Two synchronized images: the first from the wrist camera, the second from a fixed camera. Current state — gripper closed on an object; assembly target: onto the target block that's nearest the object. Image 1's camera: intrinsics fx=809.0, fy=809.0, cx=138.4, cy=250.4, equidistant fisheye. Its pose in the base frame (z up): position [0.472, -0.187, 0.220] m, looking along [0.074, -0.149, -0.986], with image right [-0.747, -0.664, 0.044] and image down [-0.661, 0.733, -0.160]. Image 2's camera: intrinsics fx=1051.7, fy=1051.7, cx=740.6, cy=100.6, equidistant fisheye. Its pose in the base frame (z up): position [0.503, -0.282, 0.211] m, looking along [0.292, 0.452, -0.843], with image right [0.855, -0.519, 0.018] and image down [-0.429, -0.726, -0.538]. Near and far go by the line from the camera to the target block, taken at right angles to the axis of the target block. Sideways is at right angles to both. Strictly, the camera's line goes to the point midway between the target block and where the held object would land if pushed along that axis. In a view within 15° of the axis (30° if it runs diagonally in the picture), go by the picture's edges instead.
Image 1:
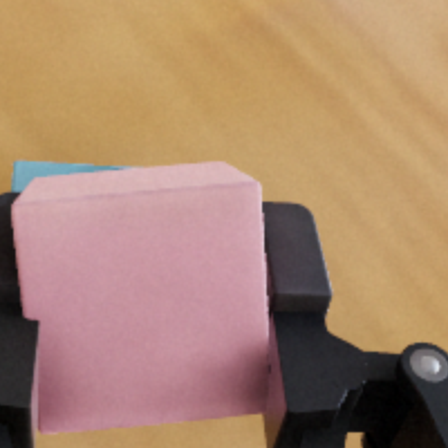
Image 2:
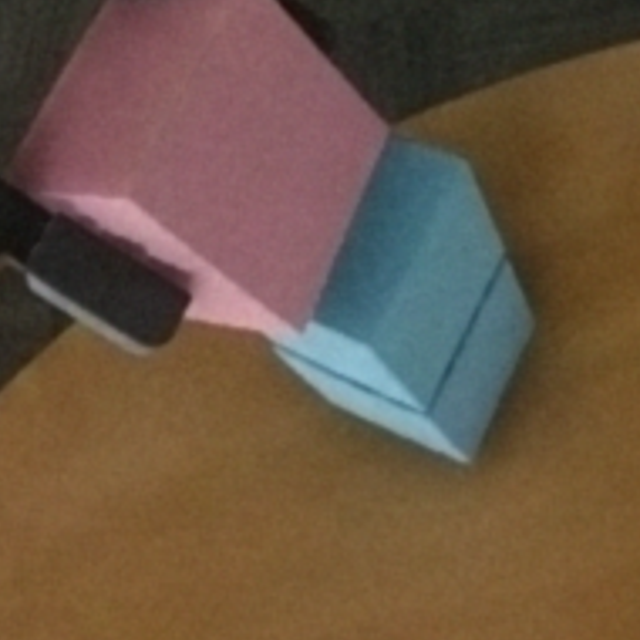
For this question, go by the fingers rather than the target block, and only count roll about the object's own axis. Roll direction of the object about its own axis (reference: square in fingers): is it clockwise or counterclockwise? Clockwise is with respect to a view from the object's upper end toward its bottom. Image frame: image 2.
Counterclockwise
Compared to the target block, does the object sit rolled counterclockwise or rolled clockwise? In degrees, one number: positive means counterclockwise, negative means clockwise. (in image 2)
+9
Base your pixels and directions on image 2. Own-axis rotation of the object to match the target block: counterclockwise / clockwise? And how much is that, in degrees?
Clockwise, 9°
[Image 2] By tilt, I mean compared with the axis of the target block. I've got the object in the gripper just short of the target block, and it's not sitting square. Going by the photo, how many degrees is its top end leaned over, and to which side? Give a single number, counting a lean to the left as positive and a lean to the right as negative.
9°
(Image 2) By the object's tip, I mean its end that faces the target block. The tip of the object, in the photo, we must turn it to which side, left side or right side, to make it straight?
left
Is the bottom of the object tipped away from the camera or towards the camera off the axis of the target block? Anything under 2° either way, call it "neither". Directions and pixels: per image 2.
Towards
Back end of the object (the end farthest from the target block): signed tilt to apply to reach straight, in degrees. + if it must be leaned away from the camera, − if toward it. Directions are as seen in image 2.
-18°
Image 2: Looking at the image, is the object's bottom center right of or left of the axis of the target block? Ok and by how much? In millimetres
Left, 7.4 mm
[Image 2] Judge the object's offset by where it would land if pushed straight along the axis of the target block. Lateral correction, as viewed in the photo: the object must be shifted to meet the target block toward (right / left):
Right
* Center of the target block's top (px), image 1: (94, 251)
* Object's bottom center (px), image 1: (136, 263)
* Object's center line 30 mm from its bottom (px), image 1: (146, 313)
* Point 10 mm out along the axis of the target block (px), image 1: (94, 240)
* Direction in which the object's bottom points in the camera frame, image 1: [-0.04, -0.19, 0.98]
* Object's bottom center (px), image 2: (268, 223)
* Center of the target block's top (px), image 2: (326, 212)
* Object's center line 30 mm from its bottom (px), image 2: (114, 84)
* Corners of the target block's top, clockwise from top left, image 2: (296, 92), (469, 157), (366, 349), (190, 264)
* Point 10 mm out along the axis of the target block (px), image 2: (302, 177)
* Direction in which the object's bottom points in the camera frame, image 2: [0.31, 0.59, 0.74]
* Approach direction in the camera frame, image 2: [-0.02, 0.54, 0.84]
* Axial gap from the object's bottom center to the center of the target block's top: 7.2 mm
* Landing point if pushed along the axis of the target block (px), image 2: (287, 247)
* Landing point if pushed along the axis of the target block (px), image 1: (135, 269)
